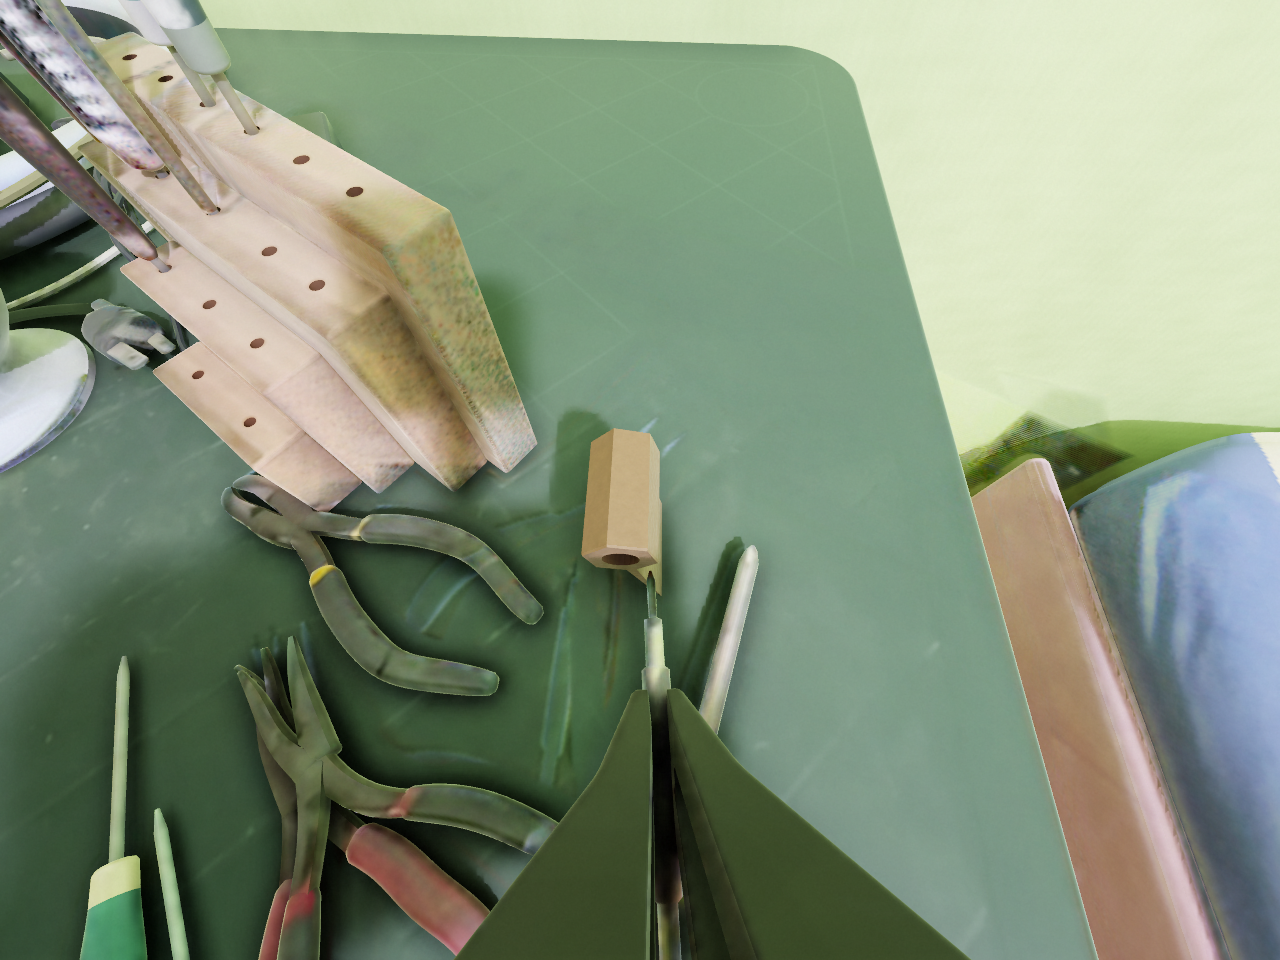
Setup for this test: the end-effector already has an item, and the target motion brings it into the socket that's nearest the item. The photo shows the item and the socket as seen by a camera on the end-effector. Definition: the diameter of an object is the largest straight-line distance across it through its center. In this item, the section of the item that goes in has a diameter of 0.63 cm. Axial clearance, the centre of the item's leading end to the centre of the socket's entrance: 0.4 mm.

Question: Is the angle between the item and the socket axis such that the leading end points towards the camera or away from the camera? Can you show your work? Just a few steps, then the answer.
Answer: If it were straight, the item would be seen about 74° from end-on
It's seen about 72° from end-on
Its rear end leans 74 - 72 = 2° towards the camera, so its leading end points away from the camera
=> Away
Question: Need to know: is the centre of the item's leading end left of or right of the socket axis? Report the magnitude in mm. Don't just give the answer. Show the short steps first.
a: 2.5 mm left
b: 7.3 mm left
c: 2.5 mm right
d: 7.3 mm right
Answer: Leading end at (650, 570), socket at (620, 559)
Gap along the axis ≈ 0.4 mm
Pushed straight in, it lands at (650, 569)
Its miss has a component of 30.1 px right
Scale that way ≈ 4.11 px/mm
Offset = 30.1 / 4.11 = 7.3 mm
=> d
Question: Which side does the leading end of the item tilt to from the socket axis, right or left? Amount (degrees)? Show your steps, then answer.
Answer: Leading end at (650, 570)
50 mm back along its center line: (662, 814)
If it were straight, that would be at (646, 813)
The difference has a component of 16.1 px right
At about 4.99 px/mm, that's 16.1 / 4.99 = 3.2 mm
Its rear end leans asin(3.2 / 50) = 4° that way, so its leading end points left
=> Left, 4°
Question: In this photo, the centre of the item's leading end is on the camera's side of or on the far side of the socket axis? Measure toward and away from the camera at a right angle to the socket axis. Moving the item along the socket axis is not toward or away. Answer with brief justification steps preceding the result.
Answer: Leading end at (650, 570), socket at (620, 559)
Gap along the axis ≈ 0.4 mm
Pushed straight in, it lands at (650, 569)
Its miss has a component of 8.9 px away from the camera
Scale that way ≈ 1.21 px/mm
Offset = 8.9 / 1.21 = 7.4 mm
=> Far side
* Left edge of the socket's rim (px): (601, 559)
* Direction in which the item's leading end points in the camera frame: [-0.04, -0.88, 0.48]
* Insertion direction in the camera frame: [0.03, -0.89, 0.46]
